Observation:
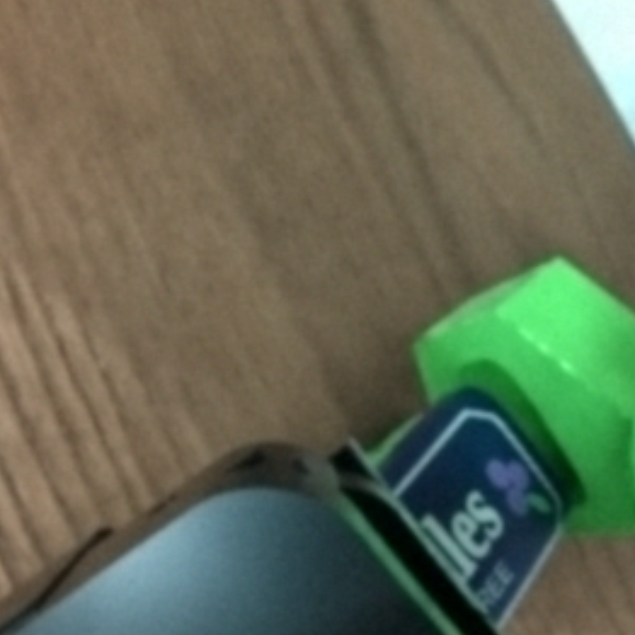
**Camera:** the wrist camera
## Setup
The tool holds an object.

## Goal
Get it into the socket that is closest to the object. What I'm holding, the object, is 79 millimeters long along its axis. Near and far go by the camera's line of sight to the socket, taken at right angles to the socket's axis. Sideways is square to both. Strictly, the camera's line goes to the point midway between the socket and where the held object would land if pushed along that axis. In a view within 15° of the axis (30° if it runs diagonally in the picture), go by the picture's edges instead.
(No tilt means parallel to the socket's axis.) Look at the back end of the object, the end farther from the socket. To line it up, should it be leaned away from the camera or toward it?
Away

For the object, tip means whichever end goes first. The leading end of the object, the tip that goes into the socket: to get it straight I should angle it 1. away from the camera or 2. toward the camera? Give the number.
2

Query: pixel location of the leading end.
(505, 456)

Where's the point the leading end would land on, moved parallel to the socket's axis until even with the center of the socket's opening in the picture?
(515, 447)

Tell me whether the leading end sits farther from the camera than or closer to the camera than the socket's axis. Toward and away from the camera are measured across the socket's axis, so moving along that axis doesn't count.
Farther

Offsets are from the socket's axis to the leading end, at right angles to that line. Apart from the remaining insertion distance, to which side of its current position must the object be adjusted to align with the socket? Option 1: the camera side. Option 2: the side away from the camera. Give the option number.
1

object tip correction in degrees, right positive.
7

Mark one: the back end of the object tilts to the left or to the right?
right

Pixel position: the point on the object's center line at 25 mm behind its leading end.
(449, 531)

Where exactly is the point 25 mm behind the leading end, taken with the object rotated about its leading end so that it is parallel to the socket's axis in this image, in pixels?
(433, 526)

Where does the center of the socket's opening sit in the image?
(521, 437)
